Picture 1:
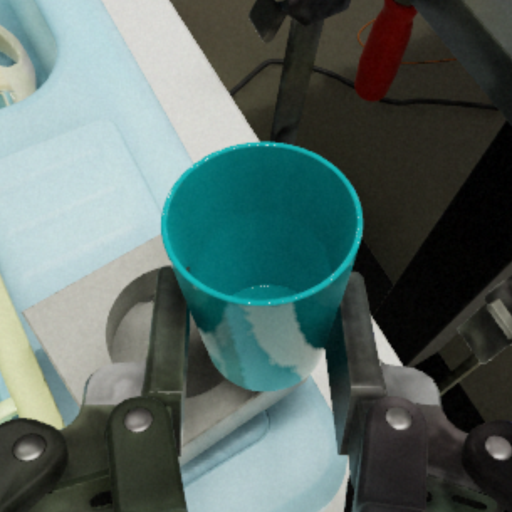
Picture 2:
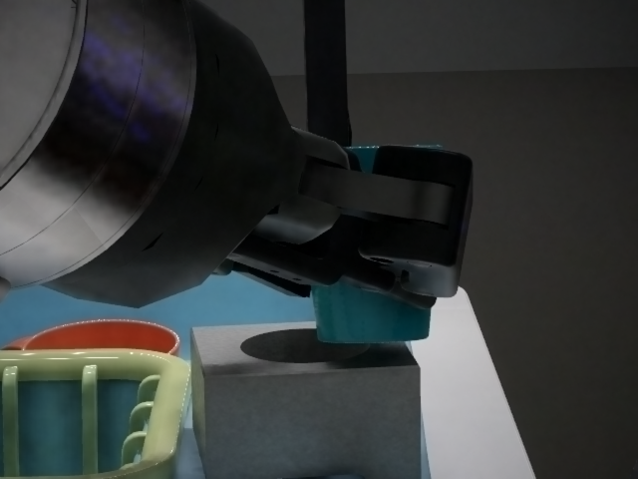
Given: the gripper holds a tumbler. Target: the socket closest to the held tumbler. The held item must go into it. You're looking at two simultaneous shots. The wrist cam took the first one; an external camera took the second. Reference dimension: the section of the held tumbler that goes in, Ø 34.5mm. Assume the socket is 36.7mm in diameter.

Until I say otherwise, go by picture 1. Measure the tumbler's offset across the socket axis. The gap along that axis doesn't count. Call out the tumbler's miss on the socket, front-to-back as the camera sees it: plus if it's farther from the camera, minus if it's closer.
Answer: -1.1 mm
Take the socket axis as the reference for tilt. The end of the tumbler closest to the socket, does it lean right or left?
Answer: It leans right.
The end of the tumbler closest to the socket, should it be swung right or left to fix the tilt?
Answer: It should be swung left.
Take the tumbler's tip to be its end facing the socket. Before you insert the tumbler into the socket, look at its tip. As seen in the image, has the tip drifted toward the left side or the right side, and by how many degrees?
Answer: The right side, 7 degrees
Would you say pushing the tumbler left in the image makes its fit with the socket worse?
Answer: No
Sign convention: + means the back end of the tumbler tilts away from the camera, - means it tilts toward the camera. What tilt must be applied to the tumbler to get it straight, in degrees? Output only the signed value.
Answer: -10
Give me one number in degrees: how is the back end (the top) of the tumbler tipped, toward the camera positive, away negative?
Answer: -10°
